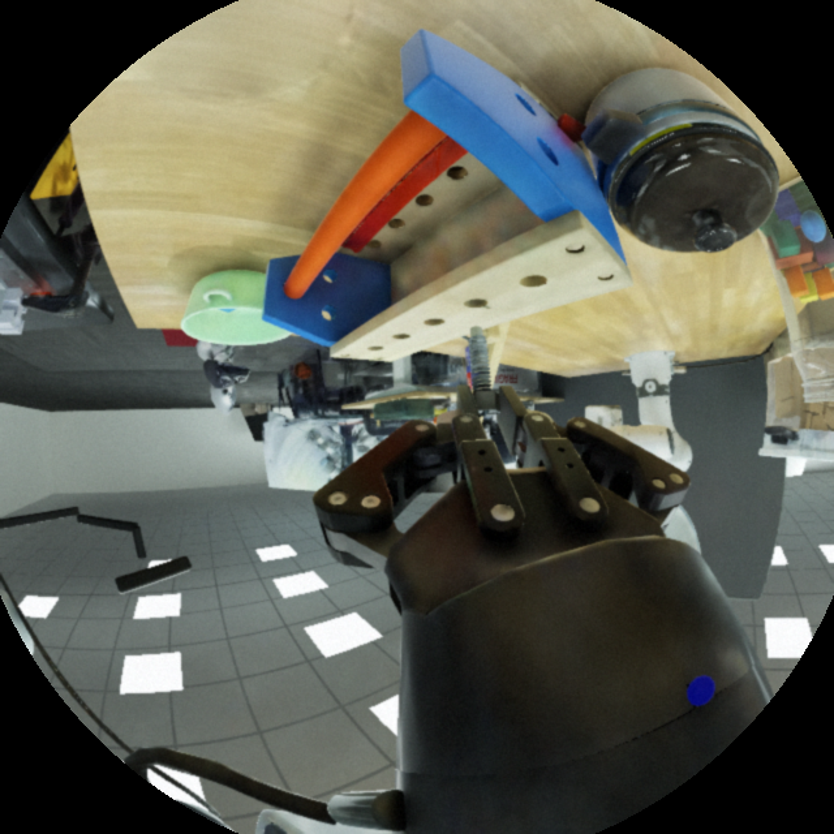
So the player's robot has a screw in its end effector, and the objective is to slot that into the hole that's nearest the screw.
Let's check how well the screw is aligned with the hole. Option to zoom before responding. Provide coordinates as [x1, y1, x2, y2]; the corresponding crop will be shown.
[390, 250, 540, 400]
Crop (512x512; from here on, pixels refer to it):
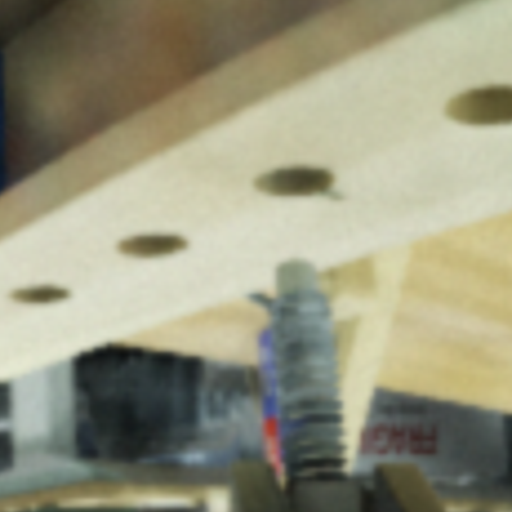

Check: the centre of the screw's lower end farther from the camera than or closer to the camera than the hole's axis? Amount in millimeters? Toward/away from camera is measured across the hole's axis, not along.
Farther, 4.1 mm

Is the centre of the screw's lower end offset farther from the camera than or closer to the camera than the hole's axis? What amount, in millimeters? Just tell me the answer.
Farther, 4.1 mm

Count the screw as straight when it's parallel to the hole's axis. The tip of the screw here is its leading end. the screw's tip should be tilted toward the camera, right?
yes

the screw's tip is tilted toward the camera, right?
no

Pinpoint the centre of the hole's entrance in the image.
[295, 183]

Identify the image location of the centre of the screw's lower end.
[295, 267]

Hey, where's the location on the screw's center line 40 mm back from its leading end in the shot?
[317, 489]

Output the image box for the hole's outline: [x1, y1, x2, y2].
[253, 167, 336, 198]

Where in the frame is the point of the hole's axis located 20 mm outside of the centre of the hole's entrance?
[305, 293]

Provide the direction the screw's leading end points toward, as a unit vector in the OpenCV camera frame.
[-0.03, -0.98, 0.20]

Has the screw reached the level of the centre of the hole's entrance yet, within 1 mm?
No

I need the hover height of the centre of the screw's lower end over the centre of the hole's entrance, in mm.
14.0 mm

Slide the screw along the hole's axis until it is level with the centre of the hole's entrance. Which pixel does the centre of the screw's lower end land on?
[287, 192]

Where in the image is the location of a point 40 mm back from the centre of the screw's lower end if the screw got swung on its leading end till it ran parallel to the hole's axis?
[312, 497]

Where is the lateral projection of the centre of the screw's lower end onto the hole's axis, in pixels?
[302, 259]
